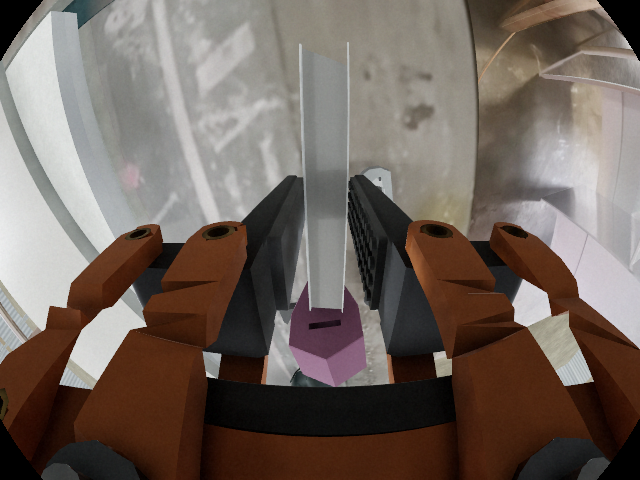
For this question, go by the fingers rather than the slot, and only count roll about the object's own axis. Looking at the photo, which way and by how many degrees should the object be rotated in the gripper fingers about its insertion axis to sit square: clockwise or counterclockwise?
counterclockwise, 5°
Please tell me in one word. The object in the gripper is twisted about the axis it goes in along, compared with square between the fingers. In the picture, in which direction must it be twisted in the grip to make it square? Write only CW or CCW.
CCW
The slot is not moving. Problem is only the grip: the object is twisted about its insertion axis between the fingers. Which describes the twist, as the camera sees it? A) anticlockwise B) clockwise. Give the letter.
B
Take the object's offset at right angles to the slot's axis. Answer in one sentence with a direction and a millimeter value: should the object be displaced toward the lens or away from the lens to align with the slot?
It should be displaced 2.5 mm away from the lens.
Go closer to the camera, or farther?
Farther.
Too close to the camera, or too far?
Too close.
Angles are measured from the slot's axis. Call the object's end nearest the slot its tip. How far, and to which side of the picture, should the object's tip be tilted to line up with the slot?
10° to the right
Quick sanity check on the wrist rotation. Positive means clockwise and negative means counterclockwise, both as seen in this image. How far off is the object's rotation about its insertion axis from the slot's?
7°
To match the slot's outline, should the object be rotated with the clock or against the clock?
against
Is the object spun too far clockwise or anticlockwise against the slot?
clockwise
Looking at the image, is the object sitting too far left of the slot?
No
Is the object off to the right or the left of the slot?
It's off to the right.
